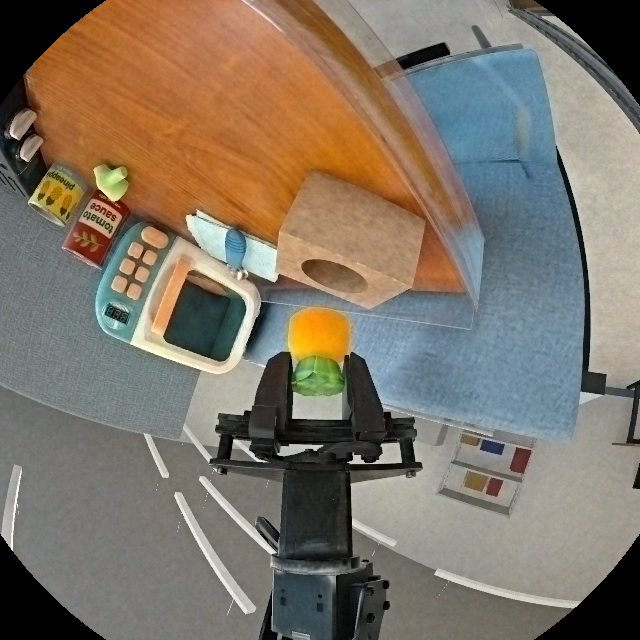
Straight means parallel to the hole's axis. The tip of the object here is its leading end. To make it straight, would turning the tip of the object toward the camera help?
Yes
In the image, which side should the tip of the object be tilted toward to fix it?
Right
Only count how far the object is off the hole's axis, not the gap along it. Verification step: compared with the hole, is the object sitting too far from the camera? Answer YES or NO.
YES
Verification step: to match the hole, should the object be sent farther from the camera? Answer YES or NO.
NO
